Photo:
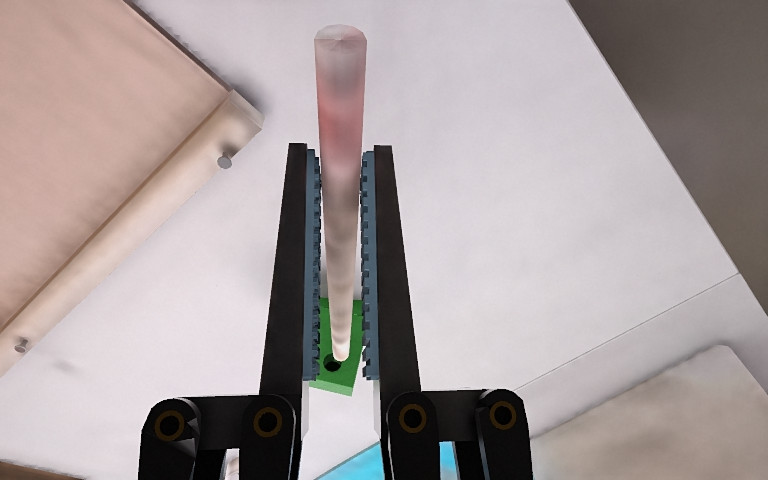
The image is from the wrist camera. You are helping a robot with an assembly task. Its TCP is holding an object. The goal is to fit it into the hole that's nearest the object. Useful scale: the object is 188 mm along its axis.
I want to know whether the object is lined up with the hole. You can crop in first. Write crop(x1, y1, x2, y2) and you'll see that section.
crop(290, 310, 390, 410)
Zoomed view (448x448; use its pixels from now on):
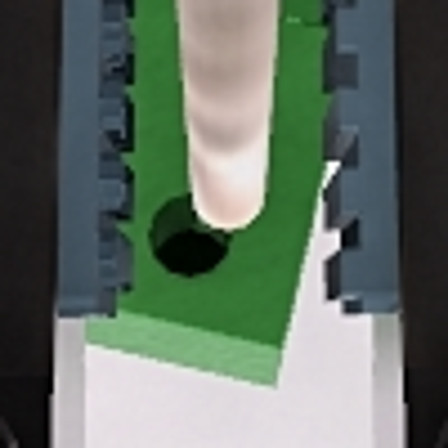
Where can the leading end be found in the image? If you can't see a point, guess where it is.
(228, 194)
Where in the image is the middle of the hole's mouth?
(190, 234)
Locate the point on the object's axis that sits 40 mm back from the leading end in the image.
(228, 58)
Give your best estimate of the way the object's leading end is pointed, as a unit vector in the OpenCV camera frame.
[-0.07, 0.55, 0.83]
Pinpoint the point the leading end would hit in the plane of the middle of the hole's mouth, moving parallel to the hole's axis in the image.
(225, 256)
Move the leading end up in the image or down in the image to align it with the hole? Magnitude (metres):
Up, 0.0027 m
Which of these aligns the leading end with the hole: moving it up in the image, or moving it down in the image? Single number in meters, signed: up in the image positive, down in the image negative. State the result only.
+0.0027
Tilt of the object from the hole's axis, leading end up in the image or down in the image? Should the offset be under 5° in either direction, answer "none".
Down
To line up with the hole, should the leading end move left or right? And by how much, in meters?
Left, 0.0048 m
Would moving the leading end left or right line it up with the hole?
Left
